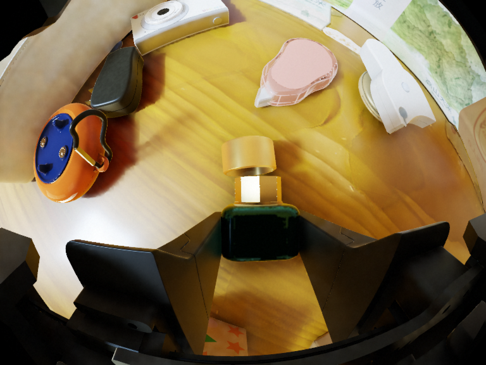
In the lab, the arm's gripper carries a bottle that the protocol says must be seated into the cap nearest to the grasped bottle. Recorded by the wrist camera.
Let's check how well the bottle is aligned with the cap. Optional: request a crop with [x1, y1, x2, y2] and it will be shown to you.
[210, 140, 350, 280]
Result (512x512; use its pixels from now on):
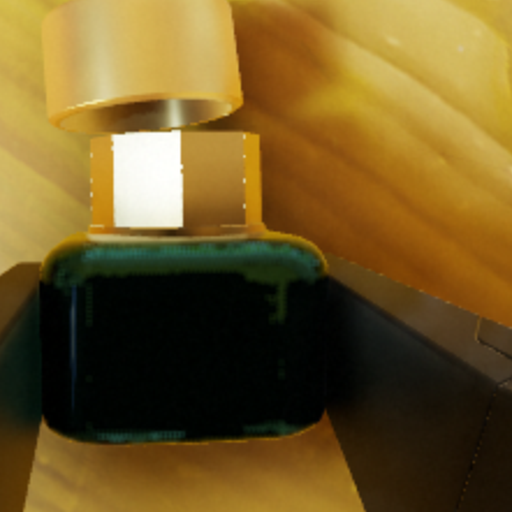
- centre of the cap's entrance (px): [146, 117]
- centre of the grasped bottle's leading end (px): [175, 134]
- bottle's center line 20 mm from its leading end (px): [176, 267]
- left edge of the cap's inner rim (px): [60, 126]
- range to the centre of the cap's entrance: 11.3 cm
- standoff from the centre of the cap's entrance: 4 mm
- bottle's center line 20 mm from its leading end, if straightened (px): [188, 267]
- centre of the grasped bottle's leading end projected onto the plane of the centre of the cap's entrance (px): [172, 110]
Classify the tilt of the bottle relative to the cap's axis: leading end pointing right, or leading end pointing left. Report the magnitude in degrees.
5 degrees right
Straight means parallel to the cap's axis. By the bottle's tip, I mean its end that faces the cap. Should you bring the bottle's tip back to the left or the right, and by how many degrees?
The left, 5°
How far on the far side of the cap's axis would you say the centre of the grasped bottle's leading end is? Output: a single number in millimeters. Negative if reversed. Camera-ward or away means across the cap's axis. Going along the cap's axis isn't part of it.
-3
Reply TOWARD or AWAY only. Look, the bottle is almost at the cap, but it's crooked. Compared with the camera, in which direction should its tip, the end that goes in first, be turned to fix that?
AWAY
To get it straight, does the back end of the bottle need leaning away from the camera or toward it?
Toward the camera
